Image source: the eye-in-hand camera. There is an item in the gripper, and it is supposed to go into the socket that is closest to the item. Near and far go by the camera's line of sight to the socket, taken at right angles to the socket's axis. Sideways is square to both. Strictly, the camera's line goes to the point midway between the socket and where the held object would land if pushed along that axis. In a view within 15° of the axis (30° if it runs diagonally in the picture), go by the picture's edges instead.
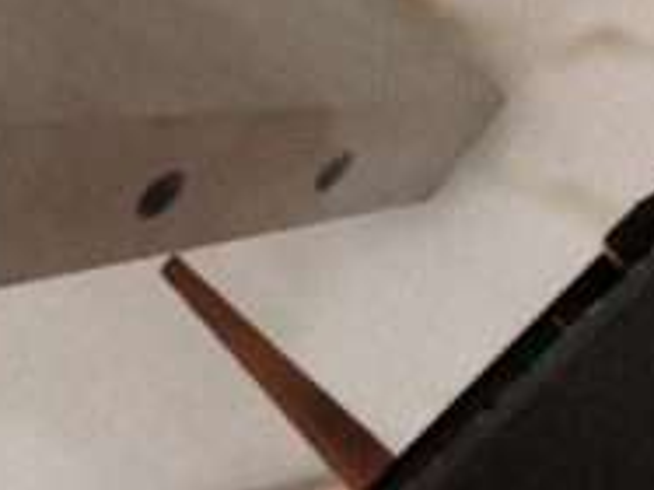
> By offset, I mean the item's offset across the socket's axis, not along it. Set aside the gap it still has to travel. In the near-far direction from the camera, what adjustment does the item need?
Move it farther from the camera.
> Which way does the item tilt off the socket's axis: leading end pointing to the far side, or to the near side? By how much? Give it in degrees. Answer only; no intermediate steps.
near side, 10°
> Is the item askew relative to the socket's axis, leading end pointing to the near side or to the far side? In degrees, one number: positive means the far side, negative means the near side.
-10
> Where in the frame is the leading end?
(165, 261)
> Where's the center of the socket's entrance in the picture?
(160, 195)
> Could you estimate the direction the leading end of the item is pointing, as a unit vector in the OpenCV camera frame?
[-0.68, -0.70, 0.22]
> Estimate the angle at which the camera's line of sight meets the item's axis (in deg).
77°
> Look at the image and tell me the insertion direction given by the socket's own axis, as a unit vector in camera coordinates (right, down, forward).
[-0.63, -0.68, 0.38]
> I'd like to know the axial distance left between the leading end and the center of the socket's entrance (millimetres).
9.6 mm
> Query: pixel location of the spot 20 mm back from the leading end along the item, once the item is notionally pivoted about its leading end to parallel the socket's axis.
(267, 370)
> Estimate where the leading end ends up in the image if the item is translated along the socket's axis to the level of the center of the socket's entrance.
(120, 213)
